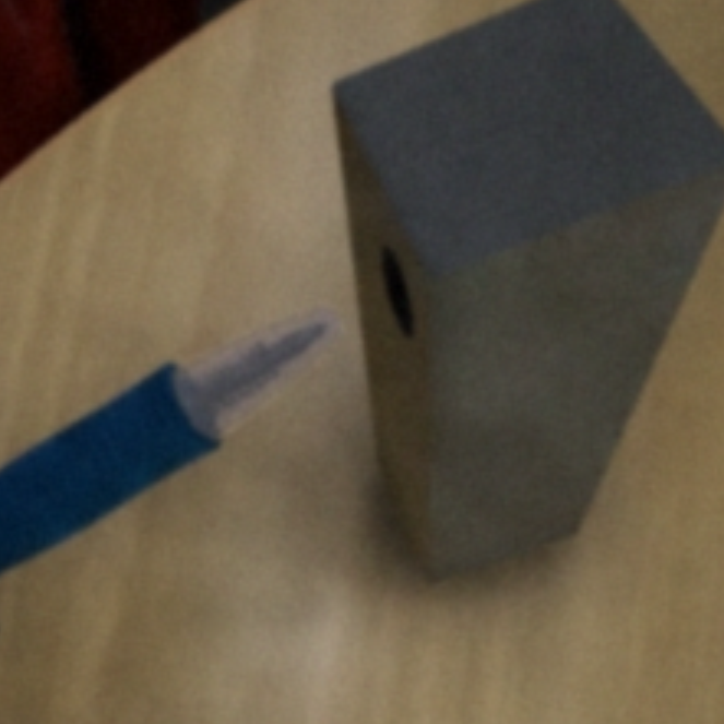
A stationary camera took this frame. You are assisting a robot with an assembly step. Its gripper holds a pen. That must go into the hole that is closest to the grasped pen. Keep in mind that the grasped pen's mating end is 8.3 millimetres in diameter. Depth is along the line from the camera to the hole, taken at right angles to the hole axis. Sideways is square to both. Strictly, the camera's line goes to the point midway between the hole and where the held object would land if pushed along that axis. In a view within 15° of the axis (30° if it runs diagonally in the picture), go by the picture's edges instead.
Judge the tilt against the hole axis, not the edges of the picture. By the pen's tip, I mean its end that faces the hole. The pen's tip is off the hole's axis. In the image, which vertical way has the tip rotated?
Up
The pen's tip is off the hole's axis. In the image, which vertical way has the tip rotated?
Up
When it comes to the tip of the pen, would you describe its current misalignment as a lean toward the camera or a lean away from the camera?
Toward
